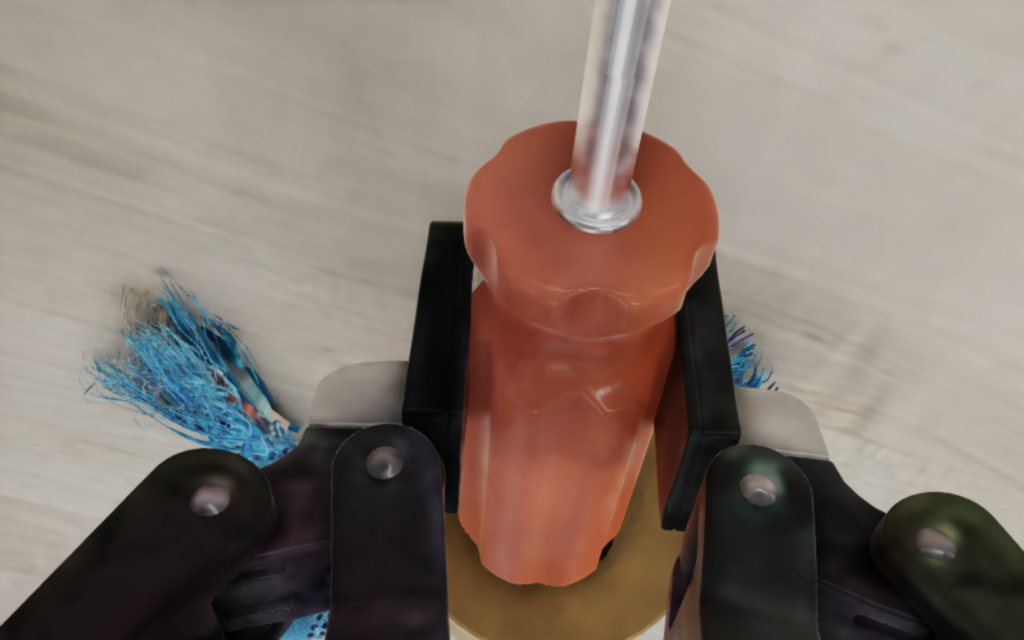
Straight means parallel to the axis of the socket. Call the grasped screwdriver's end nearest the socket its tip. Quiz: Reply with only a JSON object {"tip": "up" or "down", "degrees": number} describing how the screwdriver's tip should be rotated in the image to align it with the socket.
{"tip": "up", "degrees": 13}

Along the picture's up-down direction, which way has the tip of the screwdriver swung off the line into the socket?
Downward

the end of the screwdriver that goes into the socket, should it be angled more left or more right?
right

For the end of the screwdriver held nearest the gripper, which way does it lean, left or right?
right

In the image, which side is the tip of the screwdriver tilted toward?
Left

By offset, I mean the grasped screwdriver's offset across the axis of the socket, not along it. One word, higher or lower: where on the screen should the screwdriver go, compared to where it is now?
higher

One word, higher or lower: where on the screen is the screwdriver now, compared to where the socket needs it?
lower

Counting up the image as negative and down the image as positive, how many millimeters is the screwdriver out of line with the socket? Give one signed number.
+6.3 mm

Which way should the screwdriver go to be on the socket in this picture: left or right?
right

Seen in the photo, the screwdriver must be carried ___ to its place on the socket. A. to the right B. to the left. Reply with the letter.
A
